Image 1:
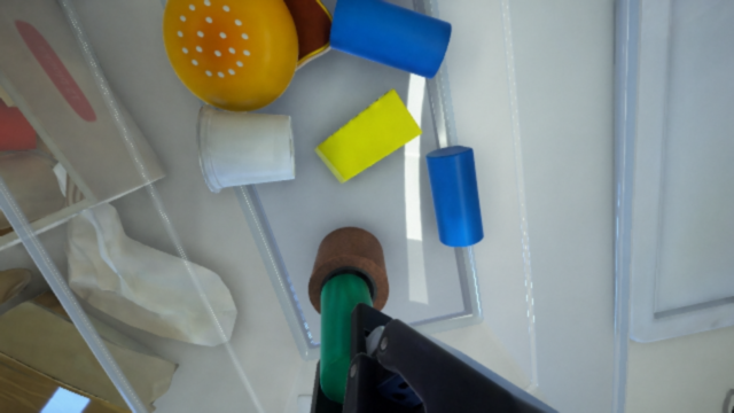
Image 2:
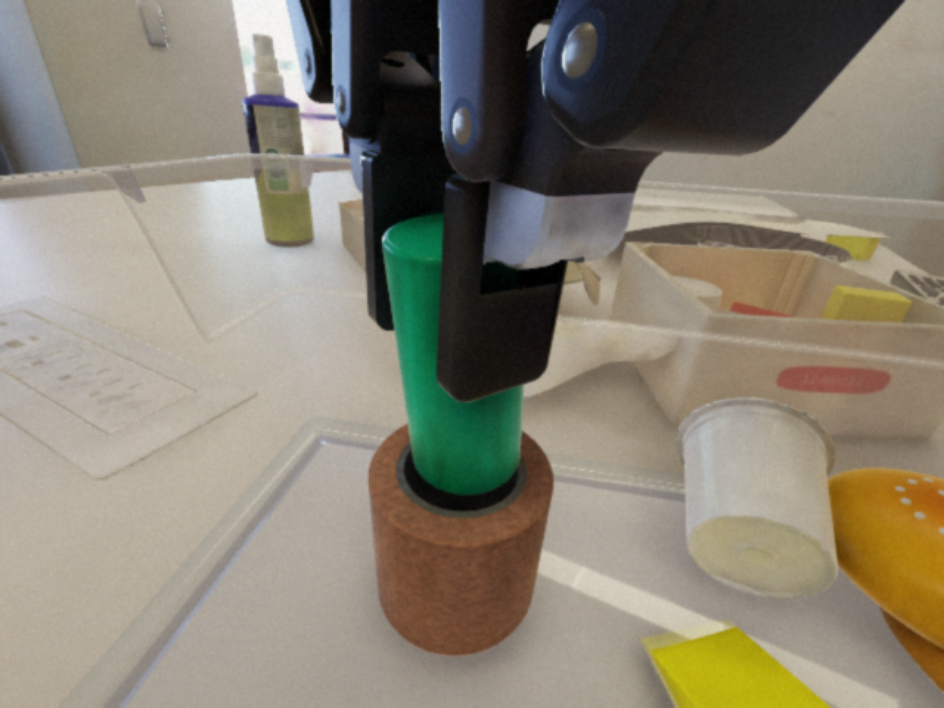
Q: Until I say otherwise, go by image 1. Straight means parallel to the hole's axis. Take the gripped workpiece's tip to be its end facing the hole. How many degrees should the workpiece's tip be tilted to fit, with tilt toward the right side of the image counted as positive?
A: 6°
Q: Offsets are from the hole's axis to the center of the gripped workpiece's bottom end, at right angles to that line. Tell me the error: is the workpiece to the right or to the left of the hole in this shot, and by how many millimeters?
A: To the left, 2.0 millimeters
